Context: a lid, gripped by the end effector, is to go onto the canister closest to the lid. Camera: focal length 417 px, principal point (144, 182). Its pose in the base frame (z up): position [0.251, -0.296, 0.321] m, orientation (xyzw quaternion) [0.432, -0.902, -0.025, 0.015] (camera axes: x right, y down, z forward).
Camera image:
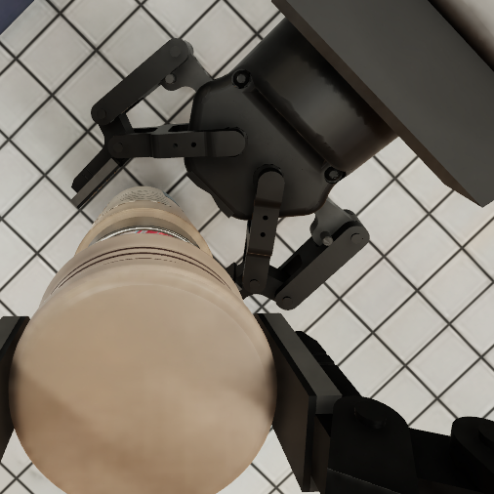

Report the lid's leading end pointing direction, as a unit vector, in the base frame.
[0.08, -0.05, -1.00]

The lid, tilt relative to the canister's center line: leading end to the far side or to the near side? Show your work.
Leading end at (142, 334)
30 mm back along its center line: (143, 400)
If it were straight, that would be at (142, 388)
The difference has a component of 11.7 px to the far side
At about 4.13 px/mm, that's 11.7 / 4.13 = 2.8 mm
Its rear end leans asin(2.8 / 30) = 5° that way, so its leading end points to the near side
Answer: near side

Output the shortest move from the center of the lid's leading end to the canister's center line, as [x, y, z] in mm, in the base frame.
[0.2, -0.8, 0.0]

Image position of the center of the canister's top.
(143, 300)

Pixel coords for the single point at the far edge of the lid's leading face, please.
(142, 429)

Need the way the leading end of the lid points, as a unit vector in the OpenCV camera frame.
[-0.02, -0.15, 0.99]

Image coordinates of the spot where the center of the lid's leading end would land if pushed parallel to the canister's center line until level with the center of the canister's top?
(142, 302)
